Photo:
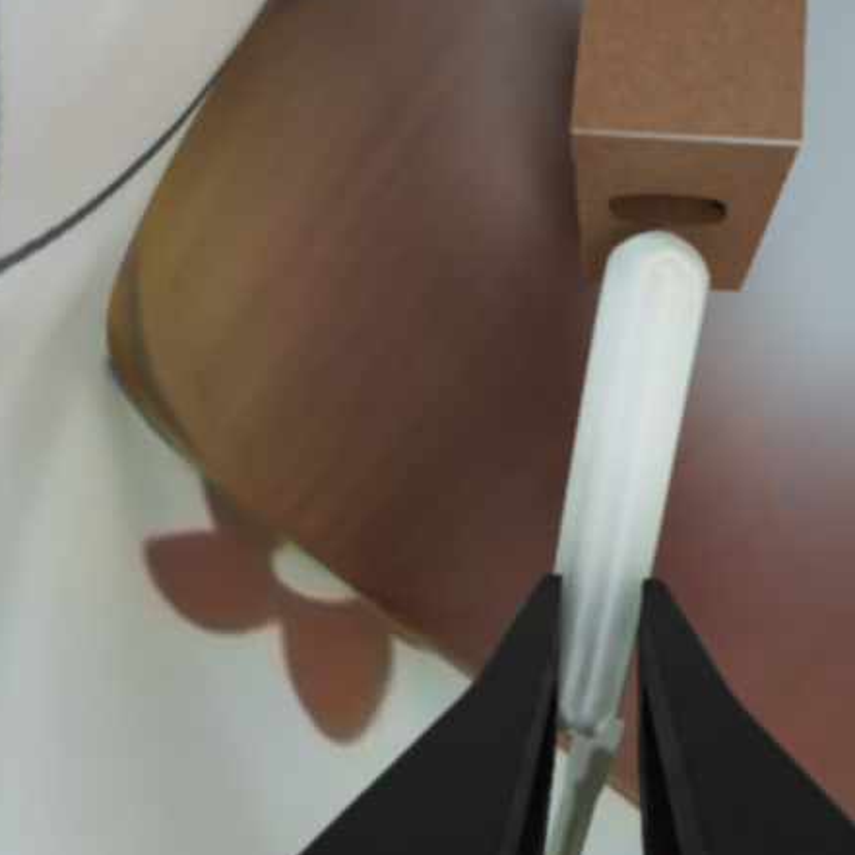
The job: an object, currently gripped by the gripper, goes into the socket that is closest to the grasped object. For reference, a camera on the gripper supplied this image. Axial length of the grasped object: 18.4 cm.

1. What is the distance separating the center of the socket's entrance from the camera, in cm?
14.5 cm
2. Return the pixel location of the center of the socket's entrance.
(667,210)
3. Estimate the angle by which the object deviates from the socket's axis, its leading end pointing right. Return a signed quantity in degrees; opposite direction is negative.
6
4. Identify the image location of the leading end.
(665,235)
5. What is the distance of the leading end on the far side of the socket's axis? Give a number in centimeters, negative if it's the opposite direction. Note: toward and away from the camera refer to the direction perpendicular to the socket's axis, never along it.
-0.28
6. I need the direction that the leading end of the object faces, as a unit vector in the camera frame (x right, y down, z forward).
[0.20, -0.96, 0.21]
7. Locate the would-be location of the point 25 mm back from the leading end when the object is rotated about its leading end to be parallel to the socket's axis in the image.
(654,378)
